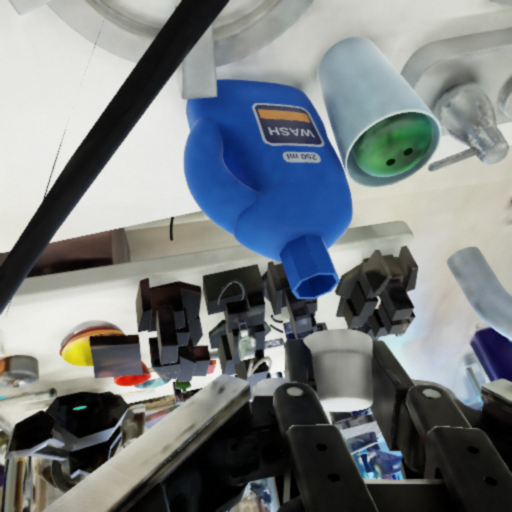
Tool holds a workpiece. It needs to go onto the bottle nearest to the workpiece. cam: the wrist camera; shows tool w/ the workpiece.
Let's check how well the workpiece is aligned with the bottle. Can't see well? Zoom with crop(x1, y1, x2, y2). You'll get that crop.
crop(210, 240, 410, 440)
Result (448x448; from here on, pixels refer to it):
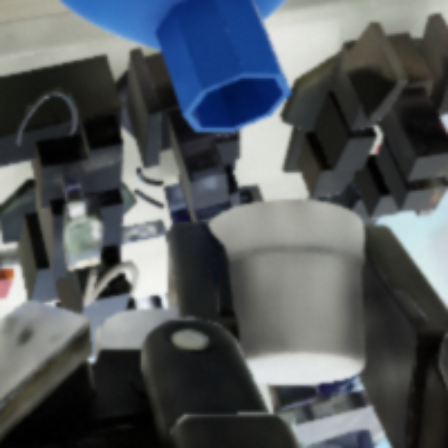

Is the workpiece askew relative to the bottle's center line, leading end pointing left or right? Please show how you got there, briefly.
Leading end at (283, 227)
20 mm back along its center line: (292, 351)
If it were straight, that would be at (327, 345)
The difference has a component of 34.1 px left
At about 6.52 px/mm, that's 34.1 / 6.52 = 5.2 mm
Its tail end leans asin(5.2 / 20) = 15° that way, so its leading end points right
Final answer: Right

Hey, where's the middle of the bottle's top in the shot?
(237, 103)

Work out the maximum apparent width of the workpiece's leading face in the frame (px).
156 px

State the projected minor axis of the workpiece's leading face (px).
55 px

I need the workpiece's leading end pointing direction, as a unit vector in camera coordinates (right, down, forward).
[0.03, -0.85, 0.52]

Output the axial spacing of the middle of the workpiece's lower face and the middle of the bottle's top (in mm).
24.5 mm

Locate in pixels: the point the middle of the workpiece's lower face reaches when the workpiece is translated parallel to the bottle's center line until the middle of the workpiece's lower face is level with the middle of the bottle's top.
(238, 103)

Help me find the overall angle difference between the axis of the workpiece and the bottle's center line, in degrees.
15 degrees
